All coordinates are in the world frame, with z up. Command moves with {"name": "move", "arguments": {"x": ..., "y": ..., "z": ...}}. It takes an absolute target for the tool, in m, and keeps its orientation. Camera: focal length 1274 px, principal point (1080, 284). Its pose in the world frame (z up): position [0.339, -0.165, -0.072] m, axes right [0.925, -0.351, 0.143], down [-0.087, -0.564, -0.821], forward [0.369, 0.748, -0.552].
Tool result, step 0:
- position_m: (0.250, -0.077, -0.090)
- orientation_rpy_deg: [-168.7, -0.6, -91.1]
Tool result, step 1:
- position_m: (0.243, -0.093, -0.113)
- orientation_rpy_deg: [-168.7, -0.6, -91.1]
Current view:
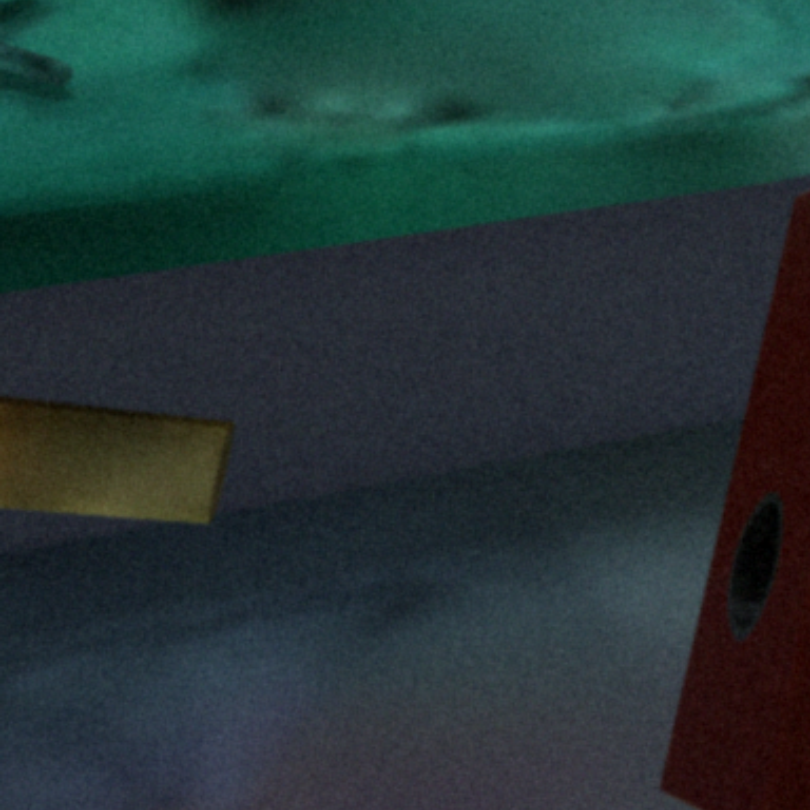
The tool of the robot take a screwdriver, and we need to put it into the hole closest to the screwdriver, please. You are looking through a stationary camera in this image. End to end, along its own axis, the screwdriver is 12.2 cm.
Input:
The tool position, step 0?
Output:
(0.250, -0.077, -0.090)

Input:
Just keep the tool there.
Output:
{"name": "move", "arguments": {"x": 0.243, "y": -0.093, "z": -0.113}}

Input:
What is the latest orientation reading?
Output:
[-168.7, -0.6, -91.1]

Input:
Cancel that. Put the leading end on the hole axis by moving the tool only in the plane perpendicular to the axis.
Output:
{"name": "move", "arguments": {"x": 0.243, "y": -0.093, "z": -0.113}}
